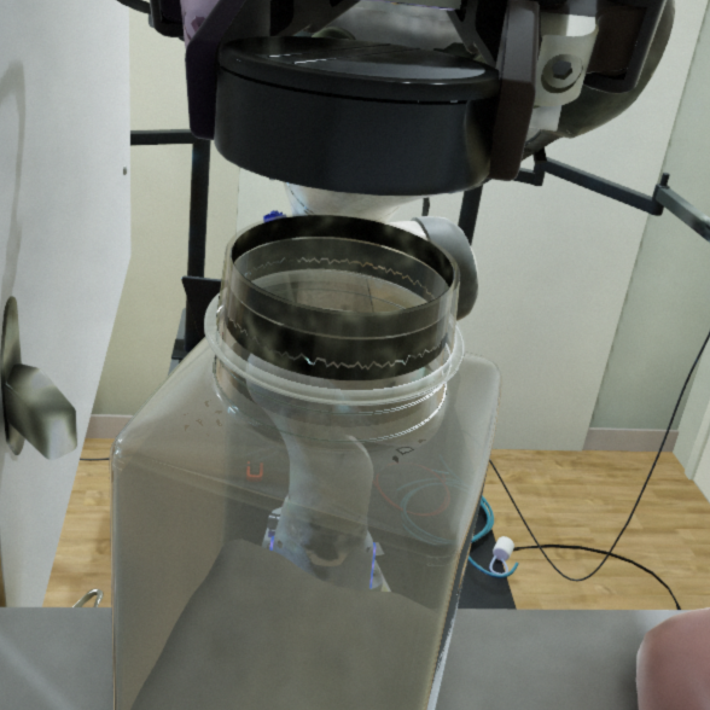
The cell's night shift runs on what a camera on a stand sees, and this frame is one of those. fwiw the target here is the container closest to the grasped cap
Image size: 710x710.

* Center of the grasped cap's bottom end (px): (351, 154)

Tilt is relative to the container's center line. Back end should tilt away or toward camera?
toward

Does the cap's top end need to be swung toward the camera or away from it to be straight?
The top end needs to be swung toward the camera.
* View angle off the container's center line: 65.1°

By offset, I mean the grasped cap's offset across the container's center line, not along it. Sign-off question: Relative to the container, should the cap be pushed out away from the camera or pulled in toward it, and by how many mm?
In toward the camera, 3.8 mm
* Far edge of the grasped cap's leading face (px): (354, 125)
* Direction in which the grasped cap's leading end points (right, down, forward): [-0.09, 0.93, 0.36]
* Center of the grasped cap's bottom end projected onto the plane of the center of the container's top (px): (340, 250)
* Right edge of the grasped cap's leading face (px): (488, 169)
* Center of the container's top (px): (342, 258)
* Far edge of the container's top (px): (347, 213)

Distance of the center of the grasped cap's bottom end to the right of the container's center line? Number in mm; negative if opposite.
-0.7
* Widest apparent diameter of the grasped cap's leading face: 275 px
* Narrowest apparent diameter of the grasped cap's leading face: 68 px
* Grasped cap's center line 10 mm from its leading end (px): (356, 105)
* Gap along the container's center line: 21.1 mm
